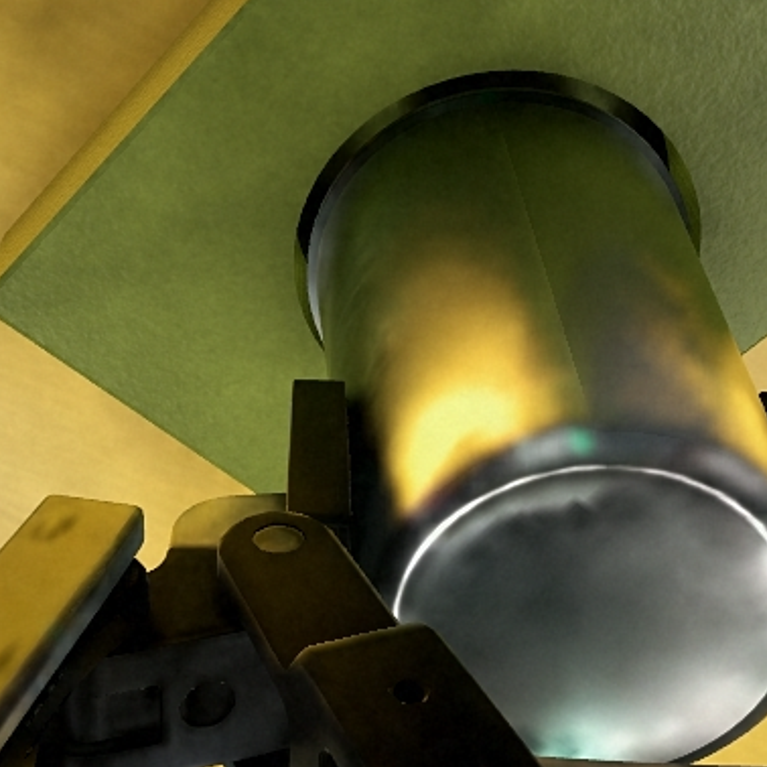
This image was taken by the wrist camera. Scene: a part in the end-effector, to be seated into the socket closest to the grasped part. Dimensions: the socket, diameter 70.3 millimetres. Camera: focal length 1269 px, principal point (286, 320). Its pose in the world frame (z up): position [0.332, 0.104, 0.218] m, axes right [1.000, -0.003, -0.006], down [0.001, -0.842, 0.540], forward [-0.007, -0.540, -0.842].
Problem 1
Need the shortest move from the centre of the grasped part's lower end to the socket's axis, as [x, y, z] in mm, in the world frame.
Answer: [0.3, -0.1, 0.0]

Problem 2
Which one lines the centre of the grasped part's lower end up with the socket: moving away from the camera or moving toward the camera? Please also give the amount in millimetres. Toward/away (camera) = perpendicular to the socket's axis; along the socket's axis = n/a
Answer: Away, 0.2 mm

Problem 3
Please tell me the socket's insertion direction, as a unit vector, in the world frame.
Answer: [0.00, 0.00, -1.00]

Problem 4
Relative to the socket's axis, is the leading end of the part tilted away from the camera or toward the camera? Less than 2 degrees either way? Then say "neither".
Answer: Away

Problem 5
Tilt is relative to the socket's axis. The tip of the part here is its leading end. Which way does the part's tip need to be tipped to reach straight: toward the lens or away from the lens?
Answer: Toward the lens, by 5°.

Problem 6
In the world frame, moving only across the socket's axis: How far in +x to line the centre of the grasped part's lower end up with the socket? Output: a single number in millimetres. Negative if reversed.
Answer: 0.3
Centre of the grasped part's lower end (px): (497, 271)
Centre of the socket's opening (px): (495, 261)
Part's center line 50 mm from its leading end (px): (538, 427)
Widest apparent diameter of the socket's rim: 410 px
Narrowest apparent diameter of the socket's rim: 347 px
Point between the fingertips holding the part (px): (541, 440)
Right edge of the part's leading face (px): (688, 221)
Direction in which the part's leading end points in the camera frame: [0.03, -0.46, 0.89]
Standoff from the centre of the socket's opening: 3.6 mm
